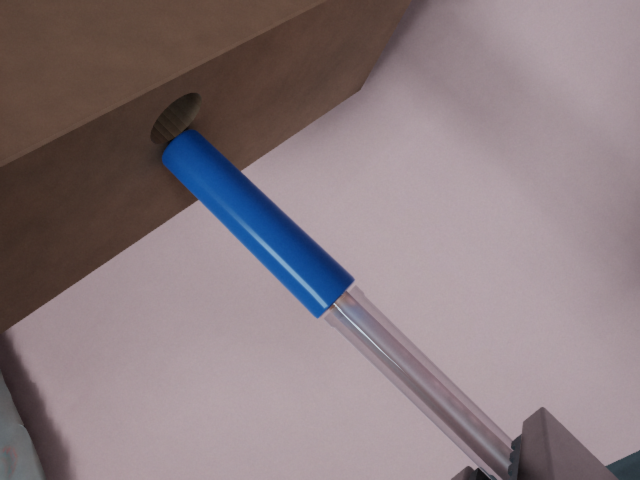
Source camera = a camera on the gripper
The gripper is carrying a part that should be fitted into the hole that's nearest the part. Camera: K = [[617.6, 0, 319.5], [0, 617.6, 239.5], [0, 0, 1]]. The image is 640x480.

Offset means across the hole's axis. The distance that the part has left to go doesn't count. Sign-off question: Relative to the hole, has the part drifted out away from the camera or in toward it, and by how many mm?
Out away from the camera, 8.0 mm
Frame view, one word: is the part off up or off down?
down
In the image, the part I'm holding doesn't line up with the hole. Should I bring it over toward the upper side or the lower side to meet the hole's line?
upper
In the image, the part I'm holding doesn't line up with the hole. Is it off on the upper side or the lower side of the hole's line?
lower
